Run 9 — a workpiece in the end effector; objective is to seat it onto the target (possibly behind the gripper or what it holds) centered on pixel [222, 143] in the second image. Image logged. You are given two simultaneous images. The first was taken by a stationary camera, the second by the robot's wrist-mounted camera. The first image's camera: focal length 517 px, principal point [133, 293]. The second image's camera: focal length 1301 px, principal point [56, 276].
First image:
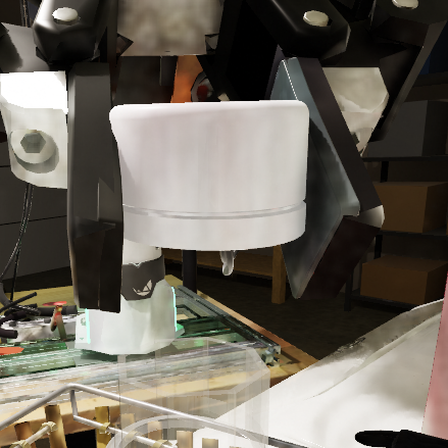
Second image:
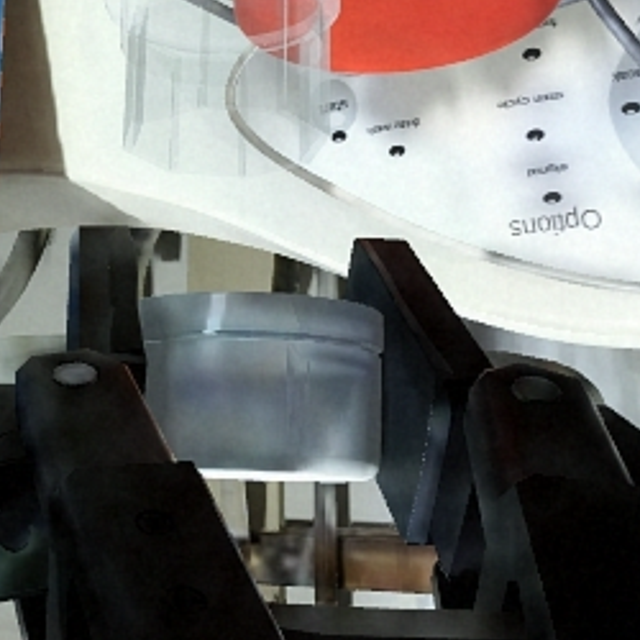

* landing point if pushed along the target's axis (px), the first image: [205, 354]
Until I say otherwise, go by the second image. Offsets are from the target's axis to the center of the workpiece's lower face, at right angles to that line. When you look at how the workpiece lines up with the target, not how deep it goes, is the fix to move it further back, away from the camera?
Yes
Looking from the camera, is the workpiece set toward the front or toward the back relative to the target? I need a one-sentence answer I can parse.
It is set toward the front.
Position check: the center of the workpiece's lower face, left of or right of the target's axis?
right
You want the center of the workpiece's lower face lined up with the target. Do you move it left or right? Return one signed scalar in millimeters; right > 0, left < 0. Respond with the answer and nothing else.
-4
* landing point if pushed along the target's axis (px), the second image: [254, 136]
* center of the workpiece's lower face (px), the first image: [204, 227]
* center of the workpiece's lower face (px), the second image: [250, 313]
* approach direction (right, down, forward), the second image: [0.06, -0.97, 0.26]
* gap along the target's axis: 23 mm
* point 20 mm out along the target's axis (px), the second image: [218, 296]
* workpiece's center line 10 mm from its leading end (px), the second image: [249, 396]
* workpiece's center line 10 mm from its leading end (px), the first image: [205, 165]
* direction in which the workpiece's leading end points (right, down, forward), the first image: [0.03, 0.94, 0.34]
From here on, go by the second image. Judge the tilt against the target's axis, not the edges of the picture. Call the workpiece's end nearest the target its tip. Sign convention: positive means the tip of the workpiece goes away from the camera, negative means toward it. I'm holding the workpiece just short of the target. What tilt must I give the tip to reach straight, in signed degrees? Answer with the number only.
4
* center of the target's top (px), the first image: [189, 362]
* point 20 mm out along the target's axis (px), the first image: [187, 247]
